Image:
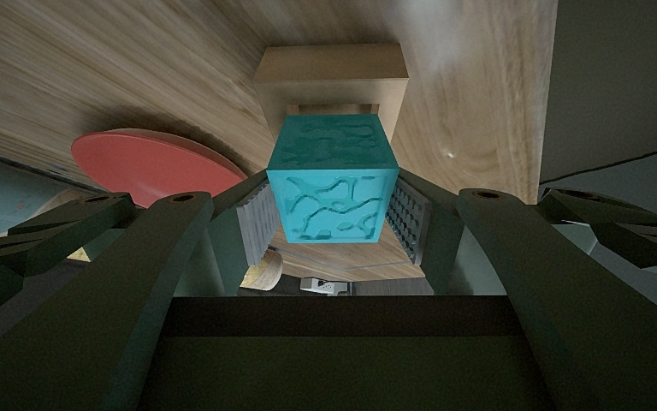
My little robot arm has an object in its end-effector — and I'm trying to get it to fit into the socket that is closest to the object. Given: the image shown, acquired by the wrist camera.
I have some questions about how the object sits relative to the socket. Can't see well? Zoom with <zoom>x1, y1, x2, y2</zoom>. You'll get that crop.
<zoom>180, 40, 420, 280</zoom>
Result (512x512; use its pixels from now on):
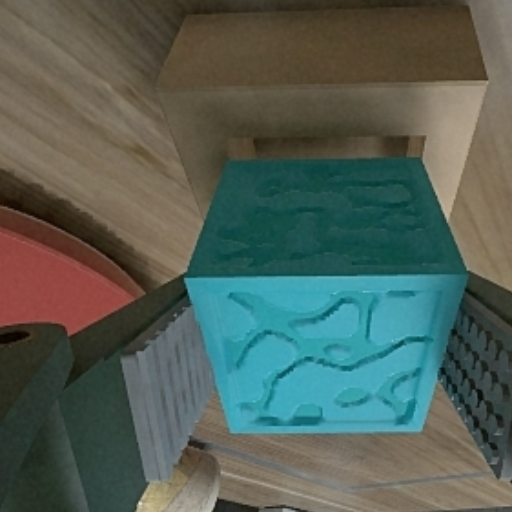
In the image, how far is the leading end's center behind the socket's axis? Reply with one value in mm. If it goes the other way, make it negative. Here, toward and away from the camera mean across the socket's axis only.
0.3
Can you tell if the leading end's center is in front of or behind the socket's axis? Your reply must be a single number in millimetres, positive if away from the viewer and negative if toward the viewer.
0.3
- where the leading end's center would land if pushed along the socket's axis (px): (325, 217)
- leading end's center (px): (323, 243)
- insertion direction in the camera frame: [0.06, -0.87, 0.49]
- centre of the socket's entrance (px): (326, 216)
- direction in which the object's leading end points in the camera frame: [0.00, -0.73, 0.68]
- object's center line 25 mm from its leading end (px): (324, 296)
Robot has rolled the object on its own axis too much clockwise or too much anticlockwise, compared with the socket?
clockwise
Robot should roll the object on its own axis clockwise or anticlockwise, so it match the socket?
anticlockwise
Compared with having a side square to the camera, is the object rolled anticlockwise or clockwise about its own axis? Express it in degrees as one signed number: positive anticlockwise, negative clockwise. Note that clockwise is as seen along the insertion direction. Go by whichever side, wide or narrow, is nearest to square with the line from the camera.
-1
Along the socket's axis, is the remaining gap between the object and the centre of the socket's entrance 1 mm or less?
no
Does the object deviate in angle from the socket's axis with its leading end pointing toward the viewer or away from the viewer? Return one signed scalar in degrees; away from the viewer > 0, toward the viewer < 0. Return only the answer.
14
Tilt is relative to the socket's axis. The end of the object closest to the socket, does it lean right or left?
It leans left.
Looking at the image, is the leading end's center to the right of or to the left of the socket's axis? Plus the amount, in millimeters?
0.2 mm left
